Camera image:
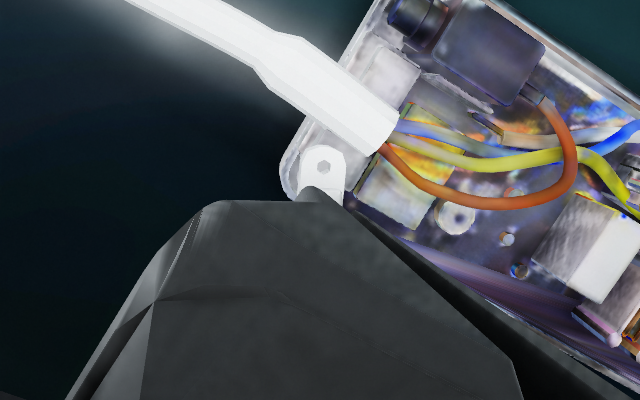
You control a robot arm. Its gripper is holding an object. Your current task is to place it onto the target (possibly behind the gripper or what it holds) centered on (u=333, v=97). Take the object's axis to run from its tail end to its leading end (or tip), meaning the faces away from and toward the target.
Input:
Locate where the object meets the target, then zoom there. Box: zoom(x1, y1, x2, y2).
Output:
zoom(60, 0, 450, 390)
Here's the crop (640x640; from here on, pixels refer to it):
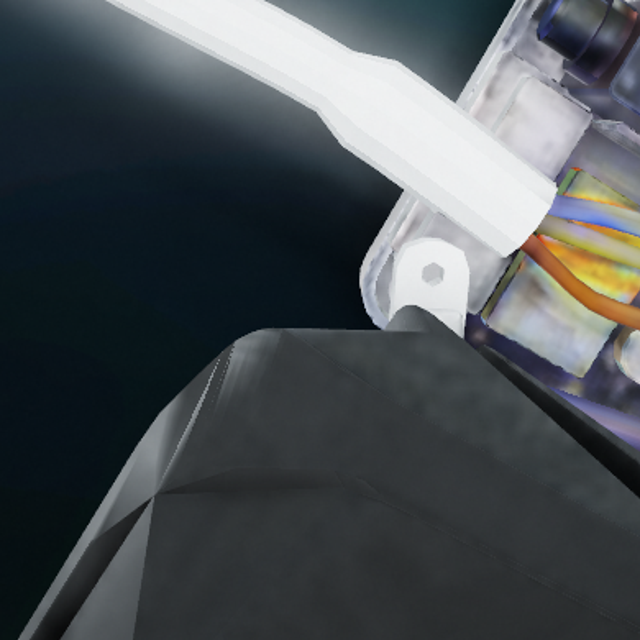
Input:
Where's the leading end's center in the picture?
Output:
(423, 332)
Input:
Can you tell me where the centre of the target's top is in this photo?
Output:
(449, 159)
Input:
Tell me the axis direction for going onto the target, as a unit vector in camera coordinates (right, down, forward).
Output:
[-0.12, -0.24, 0.96]
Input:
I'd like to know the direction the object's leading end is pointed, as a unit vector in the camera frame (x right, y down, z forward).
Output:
[-0.15, -0.22, 0.97]
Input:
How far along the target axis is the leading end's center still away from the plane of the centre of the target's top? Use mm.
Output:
Hard to tell when looking along the axis: about 9 to 22 mm. A look from the side would settle it.
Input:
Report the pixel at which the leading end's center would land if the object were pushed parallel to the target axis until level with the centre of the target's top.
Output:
(410, 306)
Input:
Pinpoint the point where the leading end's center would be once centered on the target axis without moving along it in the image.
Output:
(467, 169)
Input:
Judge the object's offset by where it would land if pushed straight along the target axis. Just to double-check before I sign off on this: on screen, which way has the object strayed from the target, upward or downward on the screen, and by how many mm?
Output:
Downward, 18 mm
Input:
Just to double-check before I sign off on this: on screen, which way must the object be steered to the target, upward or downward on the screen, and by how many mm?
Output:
Upward, 18 mm
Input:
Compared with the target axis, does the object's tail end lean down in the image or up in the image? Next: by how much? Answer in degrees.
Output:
1° up
